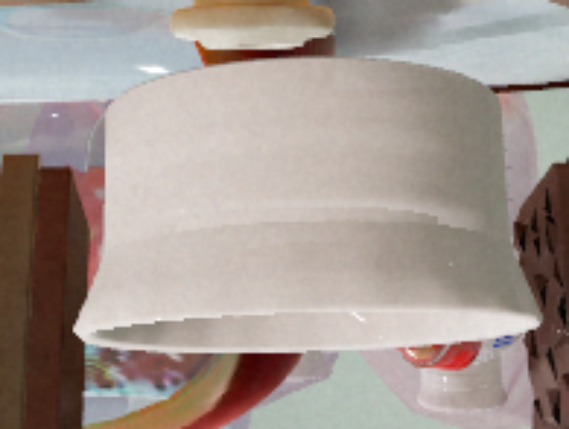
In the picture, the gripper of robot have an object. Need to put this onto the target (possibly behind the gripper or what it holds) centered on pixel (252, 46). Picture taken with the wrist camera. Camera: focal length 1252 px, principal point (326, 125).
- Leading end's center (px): (304, 114)
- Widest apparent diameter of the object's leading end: 393 px
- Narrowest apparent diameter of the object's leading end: 102 px
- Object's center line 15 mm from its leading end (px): (307, 254)
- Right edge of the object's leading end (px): (497, 110)
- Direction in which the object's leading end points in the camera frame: [-0.03, -0.97, 0.25]
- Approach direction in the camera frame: [-0.02, -1.00, 0.01]
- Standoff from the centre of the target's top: 7.2 mm
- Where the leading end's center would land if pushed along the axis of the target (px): (302, 46)
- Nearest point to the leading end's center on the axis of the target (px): (253, 115)
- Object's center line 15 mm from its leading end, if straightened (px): (306, 255)

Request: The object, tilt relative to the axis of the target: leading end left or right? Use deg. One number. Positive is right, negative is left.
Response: -0.3

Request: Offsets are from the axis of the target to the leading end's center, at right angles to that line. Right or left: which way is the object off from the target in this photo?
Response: It's off to the right.

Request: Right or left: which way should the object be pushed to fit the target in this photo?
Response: It should be pushed to the left.

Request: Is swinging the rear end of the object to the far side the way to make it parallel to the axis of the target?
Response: Yes

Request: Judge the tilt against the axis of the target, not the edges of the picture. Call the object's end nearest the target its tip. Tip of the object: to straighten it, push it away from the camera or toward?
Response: Toward

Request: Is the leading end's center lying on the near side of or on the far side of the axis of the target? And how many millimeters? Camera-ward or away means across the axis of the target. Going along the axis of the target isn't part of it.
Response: Can't tell exactly from this view: probably between 4.0 mm to the near side and 14.0 mm to the far side. A closer look or another angle would help.
